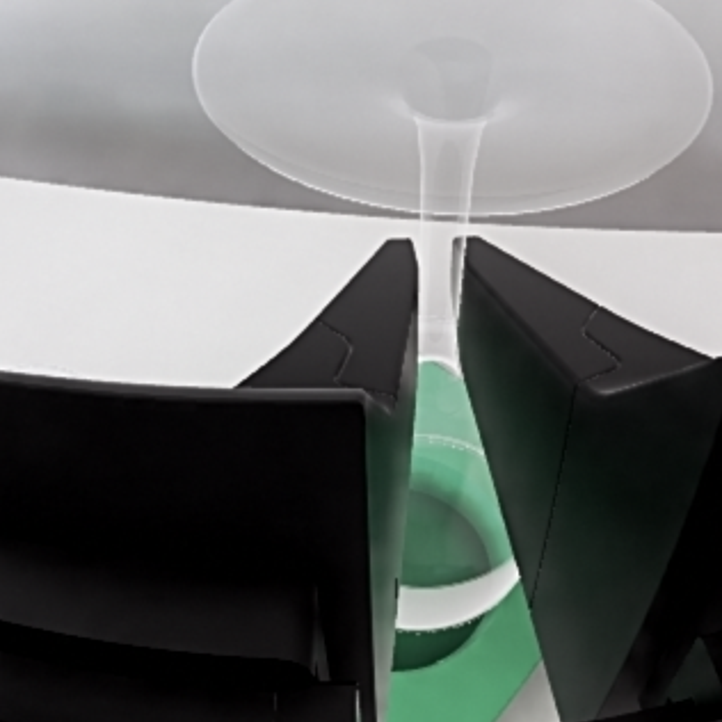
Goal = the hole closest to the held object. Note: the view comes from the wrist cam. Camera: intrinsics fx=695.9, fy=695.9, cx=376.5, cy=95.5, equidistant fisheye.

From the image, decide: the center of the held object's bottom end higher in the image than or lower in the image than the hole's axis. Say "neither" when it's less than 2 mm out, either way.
higher
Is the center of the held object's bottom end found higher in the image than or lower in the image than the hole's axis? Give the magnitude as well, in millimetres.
6.5 mm higher
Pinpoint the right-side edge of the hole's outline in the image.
[511, 554]
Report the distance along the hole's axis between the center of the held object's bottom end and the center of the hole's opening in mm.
Can't tell exactly from nearly end-on: roughly 0 to 16 mm. A side view would settle it.
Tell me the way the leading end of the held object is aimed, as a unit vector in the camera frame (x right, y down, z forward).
[0.00, 0.84, 0.54]
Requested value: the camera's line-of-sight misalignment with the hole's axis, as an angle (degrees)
10
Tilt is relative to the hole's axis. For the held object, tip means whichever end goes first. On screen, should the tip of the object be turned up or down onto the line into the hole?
up
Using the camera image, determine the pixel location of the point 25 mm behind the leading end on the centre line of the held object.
[423, 489]
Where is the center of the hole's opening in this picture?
[393, 559]
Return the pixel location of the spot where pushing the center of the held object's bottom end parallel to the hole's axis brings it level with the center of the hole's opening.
[416, 535]
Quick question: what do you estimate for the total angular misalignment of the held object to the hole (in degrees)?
9
